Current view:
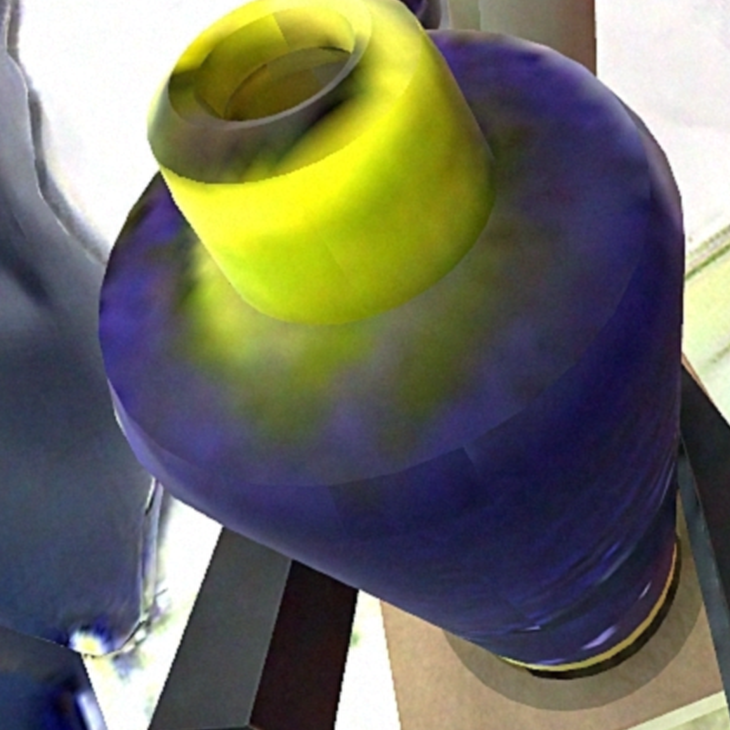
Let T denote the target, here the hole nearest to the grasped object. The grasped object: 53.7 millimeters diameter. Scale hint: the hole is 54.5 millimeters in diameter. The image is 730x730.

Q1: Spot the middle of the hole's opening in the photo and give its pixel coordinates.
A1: [560, 548]
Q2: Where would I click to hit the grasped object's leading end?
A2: [552, 536]
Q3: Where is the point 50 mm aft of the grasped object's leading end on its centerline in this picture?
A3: [510, 462]
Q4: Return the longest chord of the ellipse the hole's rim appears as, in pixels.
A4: 241 px
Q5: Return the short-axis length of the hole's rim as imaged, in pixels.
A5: 228 px
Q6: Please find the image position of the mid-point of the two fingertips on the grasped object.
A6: [505, 357]
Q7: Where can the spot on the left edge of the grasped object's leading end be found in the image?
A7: [436, 544]
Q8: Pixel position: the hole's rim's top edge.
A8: [556, 441]
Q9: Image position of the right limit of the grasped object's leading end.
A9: [674, 528]
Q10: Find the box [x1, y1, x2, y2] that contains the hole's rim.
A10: [452, 440, 681, 679]
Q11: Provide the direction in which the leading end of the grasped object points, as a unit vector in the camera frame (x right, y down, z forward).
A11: [0.19, 0.49, 0.85]
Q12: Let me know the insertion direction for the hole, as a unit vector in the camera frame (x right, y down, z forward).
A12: [0.30, 0.53, 0.79]
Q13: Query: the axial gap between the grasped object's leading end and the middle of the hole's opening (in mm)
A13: 7 mm
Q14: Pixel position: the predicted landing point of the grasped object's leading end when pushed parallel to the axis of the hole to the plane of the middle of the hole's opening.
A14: [559, 545]
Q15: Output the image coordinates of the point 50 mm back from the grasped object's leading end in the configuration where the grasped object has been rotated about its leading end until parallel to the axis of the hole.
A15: [476, 444]
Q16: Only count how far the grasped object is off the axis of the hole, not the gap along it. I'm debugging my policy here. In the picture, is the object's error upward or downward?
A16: Upward
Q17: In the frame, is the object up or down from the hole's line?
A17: It's up from the line in the frame.
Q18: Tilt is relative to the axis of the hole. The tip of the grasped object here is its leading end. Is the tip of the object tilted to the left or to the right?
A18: The tip is tilted to the left.
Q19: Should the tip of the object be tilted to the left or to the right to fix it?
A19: The tip should be tilted to the right.
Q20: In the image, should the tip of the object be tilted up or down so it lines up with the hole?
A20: down
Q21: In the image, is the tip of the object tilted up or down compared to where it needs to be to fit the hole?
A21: up
